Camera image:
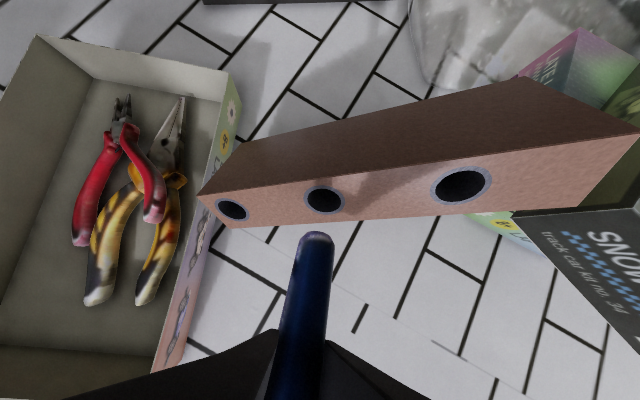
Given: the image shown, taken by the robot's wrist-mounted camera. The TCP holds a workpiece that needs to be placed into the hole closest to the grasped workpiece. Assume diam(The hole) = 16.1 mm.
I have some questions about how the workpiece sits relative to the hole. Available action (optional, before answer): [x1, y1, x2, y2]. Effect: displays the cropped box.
[140, 70, 470, 400]
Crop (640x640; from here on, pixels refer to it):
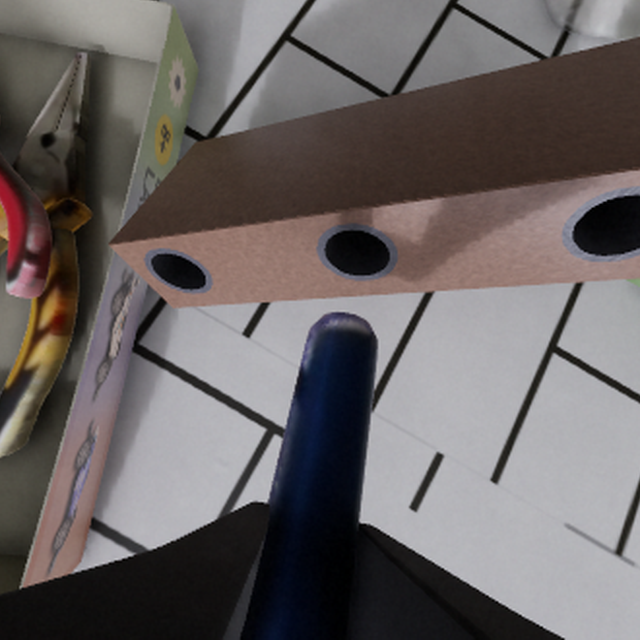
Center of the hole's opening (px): (356, 254)
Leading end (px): (346, 320)
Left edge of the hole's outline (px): (324, 248)
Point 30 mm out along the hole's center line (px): (334, 369)
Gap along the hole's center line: 18.7 mm
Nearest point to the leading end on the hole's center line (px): (344, 318)

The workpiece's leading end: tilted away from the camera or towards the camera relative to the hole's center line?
Towards

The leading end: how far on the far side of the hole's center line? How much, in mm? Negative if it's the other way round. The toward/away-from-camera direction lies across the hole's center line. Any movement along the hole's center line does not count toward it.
0.4
